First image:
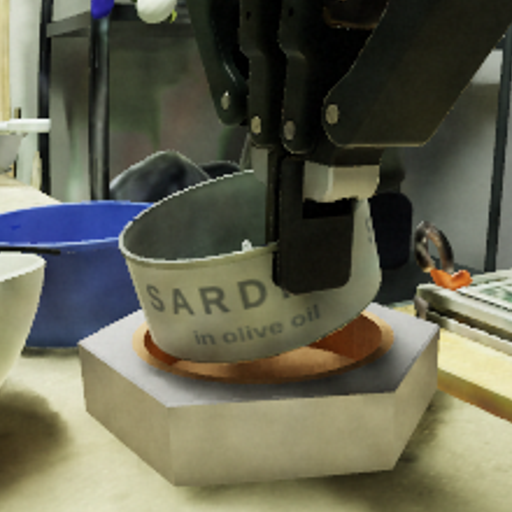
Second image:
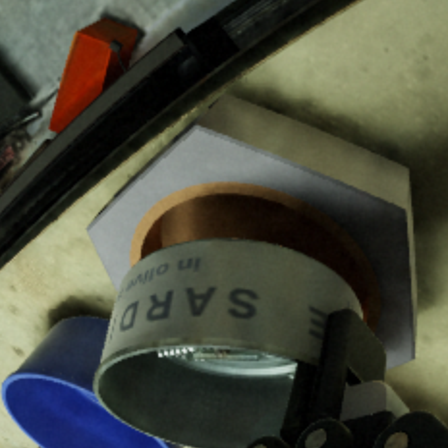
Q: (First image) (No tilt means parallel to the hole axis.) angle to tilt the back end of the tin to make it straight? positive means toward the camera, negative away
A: -9°

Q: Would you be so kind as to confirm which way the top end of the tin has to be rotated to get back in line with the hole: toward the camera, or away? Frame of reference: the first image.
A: Away

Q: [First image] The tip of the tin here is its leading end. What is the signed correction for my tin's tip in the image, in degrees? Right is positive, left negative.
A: -13°

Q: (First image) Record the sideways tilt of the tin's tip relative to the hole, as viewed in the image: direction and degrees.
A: Right, 13°

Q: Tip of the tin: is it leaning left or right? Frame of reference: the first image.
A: Right.
